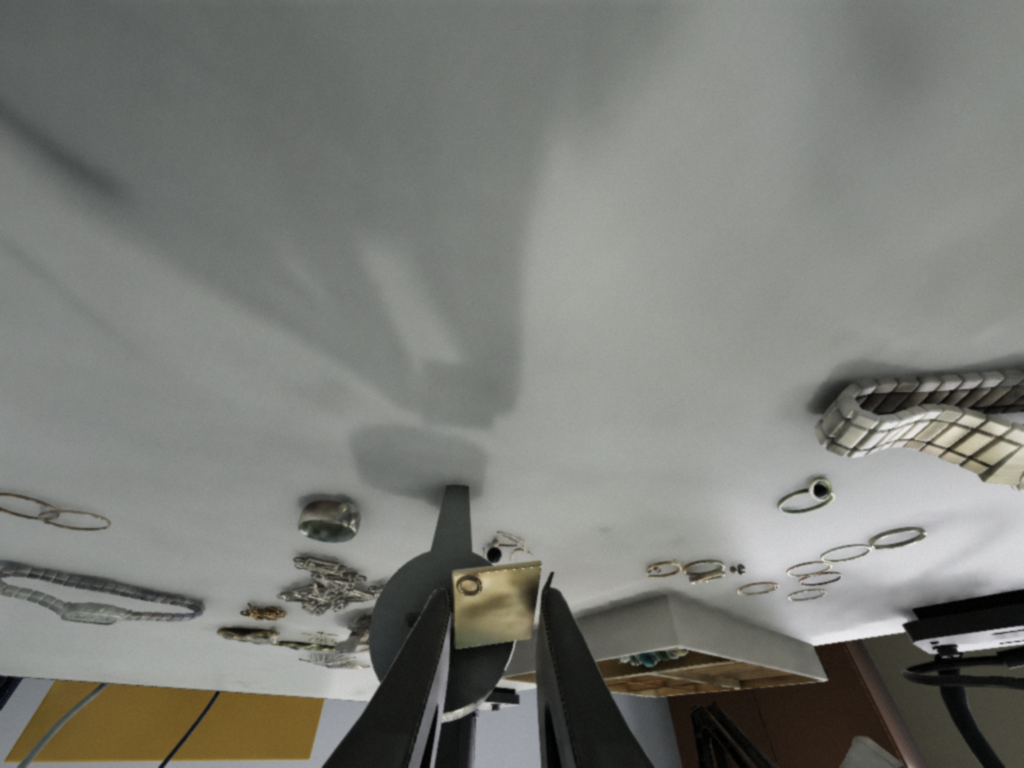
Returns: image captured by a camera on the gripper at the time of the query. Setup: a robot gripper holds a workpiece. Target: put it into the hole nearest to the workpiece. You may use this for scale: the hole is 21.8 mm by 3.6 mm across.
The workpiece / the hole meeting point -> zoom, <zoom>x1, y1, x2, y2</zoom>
<zoom>350, 448, 670, 768</zoom>
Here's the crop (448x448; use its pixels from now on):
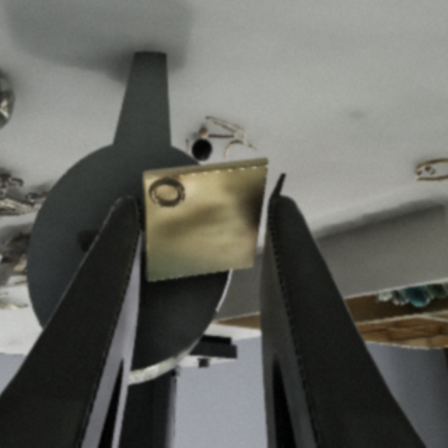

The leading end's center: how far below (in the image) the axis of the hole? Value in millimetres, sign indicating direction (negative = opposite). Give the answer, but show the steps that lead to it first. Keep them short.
Leading end at (201, 271), hole at (133, 241)
Gap along the axis ≈ 7.3 mm
Pushed straight in, it lands at (197, 280)
Its miss has a component of 37.0 px toward the bottom of the picture
Scale that way ≈ 6.17 px/mm
Offset = 37.0 / 6.17 = 6.0 mm
=> 6.0

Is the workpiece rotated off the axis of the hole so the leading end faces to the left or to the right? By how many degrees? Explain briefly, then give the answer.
Leading end at (201, 271)
20 mm back along its center line: (199, 205)
If it were straight, that would be at (212, 242)
The difference has a component of 13.7 px to the left
At about 6.47 px/mm, that's 13.7 / 6.47 = 2.1 mm
Its rear end leans asin(2.1 / 20) = 6° that way, so its leading end points to the right
=> 6° right

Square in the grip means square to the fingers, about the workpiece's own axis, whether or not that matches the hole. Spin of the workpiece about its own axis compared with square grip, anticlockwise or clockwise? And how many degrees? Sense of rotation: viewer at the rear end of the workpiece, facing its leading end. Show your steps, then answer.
Across its leading end, its midline runs from (147, 280) to (252, 263)
Square in the fingers, that would run from (148, 270) to (253, 273)
So it's rolled about 10° anticlockwise
=> 10° anticlockwise

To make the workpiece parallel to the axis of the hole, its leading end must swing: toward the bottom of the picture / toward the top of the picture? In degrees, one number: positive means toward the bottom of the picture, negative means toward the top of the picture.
-15

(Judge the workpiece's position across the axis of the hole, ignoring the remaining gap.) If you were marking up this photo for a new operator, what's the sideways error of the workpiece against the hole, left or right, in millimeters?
Right, 12.6 mm

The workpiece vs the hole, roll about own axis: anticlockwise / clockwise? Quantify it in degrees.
7° anticlockwise

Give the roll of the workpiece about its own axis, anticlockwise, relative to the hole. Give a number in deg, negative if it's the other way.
7

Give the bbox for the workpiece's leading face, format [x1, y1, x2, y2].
[147, 259, 253, 284]

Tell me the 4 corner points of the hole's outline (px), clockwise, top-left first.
(76, 229), (190, 231), (190, 253), (73, 251)
